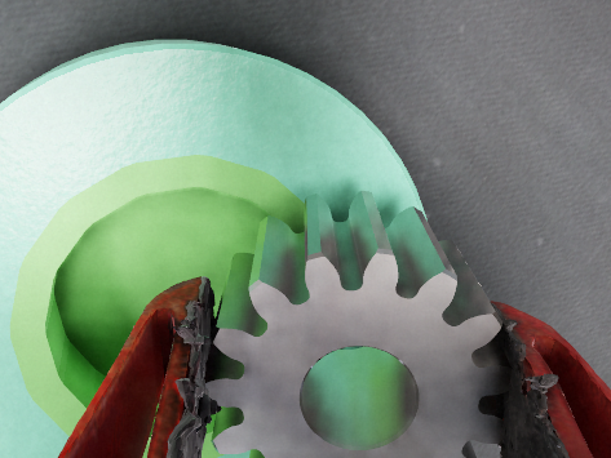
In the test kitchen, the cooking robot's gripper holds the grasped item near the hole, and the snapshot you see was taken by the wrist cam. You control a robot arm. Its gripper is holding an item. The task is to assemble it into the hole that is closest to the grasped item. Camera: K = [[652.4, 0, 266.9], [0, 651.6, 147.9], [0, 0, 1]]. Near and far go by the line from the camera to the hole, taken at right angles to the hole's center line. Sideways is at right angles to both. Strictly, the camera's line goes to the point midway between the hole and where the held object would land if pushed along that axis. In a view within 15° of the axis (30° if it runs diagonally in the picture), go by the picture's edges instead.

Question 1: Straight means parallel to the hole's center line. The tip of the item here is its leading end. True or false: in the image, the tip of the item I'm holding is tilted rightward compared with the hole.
True
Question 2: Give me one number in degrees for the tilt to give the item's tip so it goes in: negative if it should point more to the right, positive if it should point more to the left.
+15°
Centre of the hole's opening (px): [186, 317]
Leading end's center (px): [346, 308]
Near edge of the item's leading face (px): [296, 198]
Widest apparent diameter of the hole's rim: 272 px
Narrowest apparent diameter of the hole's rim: 244 px
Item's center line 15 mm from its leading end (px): [352, 356]
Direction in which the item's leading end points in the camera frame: [0.05, -0.24, 0.97]
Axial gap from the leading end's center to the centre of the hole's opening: 7.1 mm
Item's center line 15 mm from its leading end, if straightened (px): [379, 351]
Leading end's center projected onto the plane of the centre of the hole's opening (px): [332, 292]
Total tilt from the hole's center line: 16 degrees
